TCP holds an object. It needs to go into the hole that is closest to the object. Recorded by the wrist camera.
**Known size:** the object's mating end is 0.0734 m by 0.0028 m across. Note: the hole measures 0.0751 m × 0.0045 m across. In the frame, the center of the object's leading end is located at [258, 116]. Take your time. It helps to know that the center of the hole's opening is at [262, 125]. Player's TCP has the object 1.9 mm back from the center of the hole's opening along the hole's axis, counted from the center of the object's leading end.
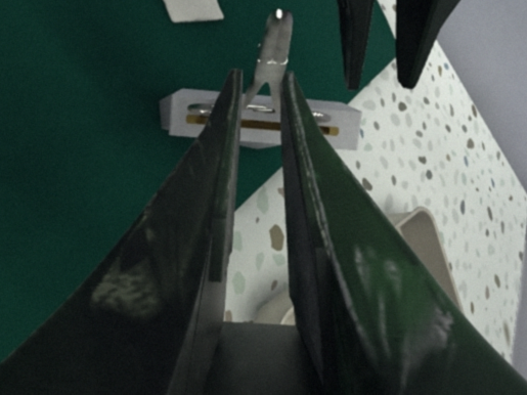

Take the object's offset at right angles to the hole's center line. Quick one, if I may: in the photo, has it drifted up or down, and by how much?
Up, 5 mm

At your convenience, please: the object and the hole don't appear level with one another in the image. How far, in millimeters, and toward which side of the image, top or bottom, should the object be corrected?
Toward the bottom, 5 mm

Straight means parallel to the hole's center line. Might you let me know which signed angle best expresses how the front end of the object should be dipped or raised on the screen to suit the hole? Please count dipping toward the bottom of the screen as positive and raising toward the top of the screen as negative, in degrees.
-16°

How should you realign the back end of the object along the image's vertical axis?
Tilt it down

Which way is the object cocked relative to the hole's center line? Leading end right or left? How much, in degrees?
right, 2°

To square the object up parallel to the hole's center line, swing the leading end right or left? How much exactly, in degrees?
left, 2°

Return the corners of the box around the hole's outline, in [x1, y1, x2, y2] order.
[194, 115, 330, 134]

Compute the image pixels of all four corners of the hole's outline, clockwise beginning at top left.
[195, 115], [330, 126], [329, 134], [194, 123]

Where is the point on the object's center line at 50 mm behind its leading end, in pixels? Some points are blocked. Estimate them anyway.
[261, 102]

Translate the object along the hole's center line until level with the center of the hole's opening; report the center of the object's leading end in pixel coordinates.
[257, 116]

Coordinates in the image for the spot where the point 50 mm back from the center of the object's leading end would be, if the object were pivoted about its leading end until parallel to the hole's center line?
[266, 137]

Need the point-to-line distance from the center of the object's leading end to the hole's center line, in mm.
6 mm
